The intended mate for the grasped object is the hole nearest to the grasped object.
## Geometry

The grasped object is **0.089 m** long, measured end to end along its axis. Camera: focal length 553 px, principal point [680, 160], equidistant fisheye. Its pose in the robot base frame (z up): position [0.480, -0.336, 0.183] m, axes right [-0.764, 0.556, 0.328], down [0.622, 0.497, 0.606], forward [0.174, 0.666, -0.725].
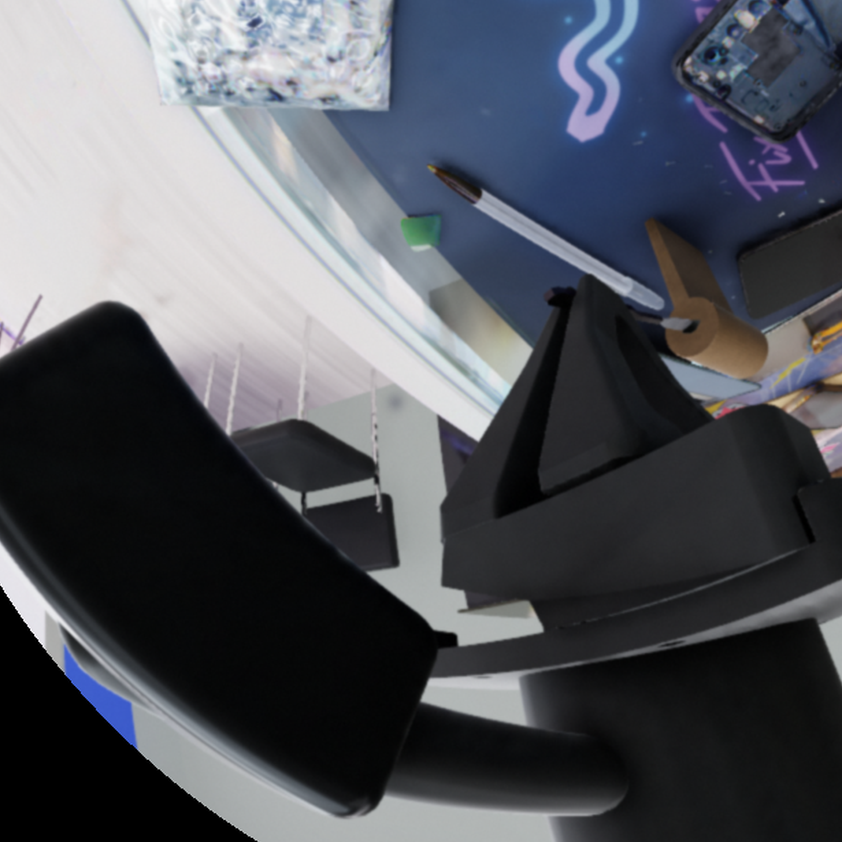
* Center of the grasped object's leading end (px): [688, 325]
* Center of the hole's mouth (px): [691, 326]
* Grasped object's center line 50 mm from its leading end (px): [625, 312]
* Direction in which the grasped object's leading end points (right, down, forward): [0.40, 0.35, 0.85]
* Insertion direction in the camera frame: [0.56, 0.50, 0.67]
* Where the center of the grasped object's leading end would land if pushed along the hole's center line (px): [700, 332]
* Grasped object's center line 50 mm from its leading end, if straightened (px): [604, 282]
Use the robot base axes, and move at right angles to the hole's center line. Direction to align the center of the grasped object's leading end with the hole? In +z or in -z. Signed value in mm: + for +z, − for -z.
-5
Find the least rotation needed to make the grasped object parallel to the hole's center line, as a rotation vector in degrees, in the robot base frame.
[16, 0, 3]
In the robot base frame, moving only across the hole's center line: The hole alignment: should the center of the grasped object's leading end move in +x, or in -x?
+x
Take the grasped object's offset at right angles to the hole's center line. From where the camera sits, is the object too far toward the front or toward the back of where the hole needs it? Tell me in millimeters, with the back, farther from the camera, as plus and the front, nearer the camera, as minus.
-6 mm
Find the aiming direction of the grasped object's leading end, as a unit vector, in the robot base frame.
[0.05, 0.96, -0.27]
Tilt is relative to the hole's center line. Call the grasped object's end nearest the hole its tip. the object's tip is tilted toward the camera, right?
no
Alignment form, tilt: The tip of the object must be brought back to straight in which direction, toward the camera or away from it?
The tip must be brought back 15° toward the camera.
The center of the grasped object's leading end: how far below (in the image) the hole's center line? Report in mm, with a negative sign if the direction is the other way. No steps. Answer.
0
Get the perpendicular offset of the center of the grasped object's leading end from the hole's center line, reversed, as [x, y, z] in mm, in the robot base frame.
[2.9, 0.0, -4.9]
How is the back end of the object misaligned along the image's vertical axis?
Tilted down
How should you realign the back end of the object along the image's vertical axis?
Tilt it up
